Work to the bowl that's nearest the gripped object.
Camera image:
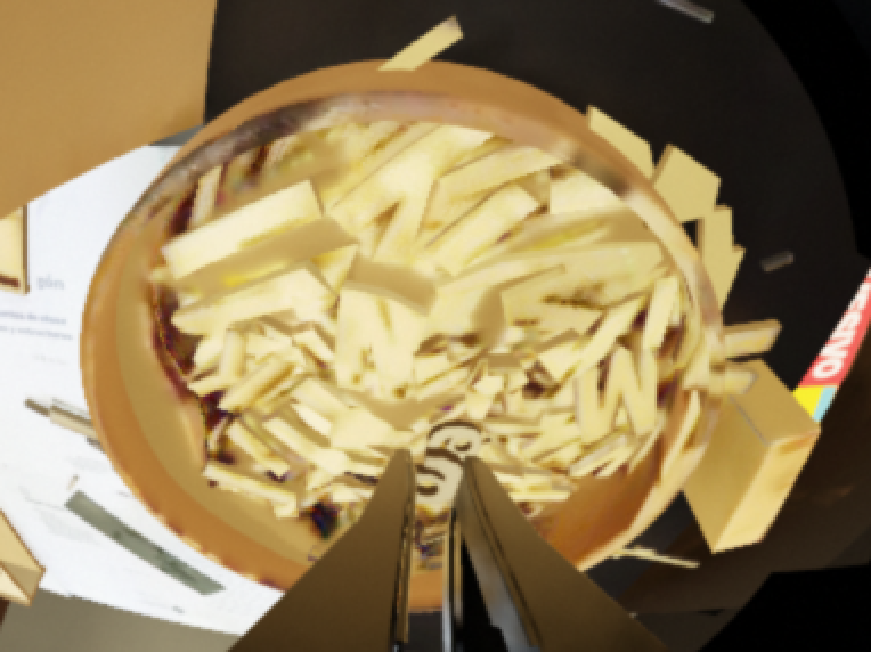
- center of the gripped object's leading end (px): (433, 473)
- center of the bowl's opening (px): (397, 468)
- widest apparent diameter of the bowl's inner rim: 617 px
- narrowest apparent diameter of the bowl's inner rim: 482 px
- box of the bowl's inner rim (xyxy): [94, 123, 710, 607]
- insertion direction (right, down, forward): [-0.05, -0.68, 0.73]
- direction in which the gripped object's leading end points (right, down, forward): [-0.02, -0.69, 0.72]
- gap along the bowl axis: 1.0 mm
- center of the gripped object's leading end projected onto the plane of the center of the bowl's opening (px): (433, 470)
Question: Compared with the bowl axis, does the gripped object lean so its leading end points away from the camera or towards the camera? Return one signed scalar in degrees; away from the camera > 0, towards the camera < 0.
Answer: 0
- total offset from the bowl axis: 8.3 mm
